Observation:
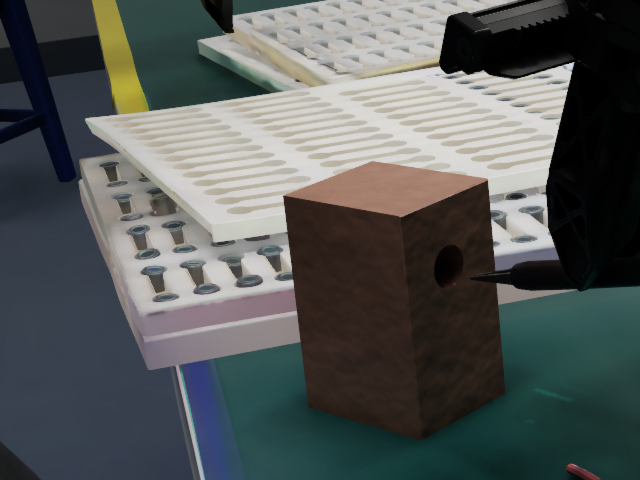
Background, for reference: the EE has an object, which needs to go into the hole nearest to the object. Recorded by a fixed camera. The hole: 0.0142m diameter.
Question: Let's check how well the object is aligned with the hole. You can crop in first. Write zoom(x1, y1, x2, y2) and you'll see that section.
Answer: zoom(410, 160, 620, 370)
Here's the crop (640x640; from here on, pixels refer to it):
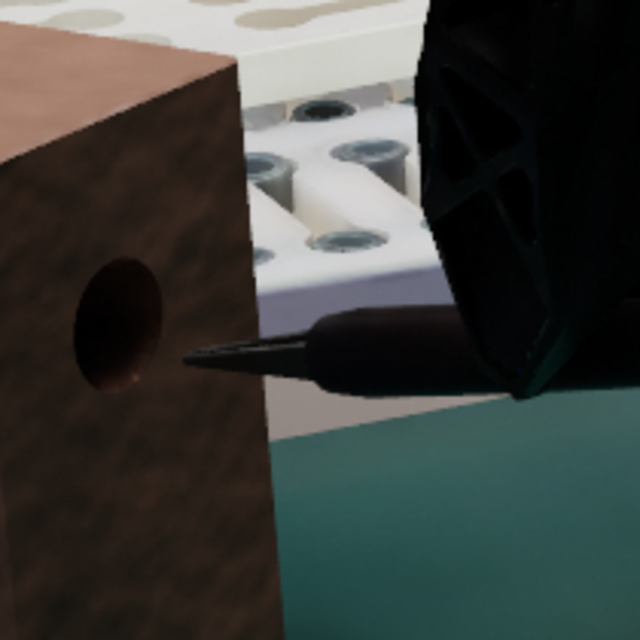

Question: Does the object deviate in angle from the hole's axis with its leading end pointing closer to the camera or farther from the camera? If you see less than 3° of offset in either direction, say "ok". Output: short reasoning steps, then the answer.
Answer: If it were straight, the object would be seen about 51° from end-on
It's seen about 39° from end-on
Its tail end leans 51 - 39 = 12° closer to the camera, so its leading end points farther from the camera
=> Farther

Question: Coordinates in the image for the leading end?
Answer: [187, 358]

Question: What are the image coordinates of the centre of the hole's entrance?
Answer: [118, 325]

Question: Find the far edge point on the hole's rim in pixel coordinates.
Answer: [161, 333]

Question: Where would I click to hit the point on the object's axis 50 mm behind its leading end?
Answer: [523, 347]

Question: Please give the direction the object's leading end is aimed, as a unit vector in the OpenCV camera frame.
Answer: [-0.56, 0.04, 0.83]

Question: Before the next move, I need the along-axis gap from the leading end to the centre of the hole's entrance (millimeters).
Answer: 10.2 mm

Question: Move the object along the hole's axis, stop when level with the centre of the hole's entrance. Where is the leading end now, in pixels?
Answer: [111, 343]

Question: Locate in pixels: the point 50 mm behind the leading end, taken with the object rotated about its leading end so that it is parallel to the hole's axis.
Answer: [589, 440]
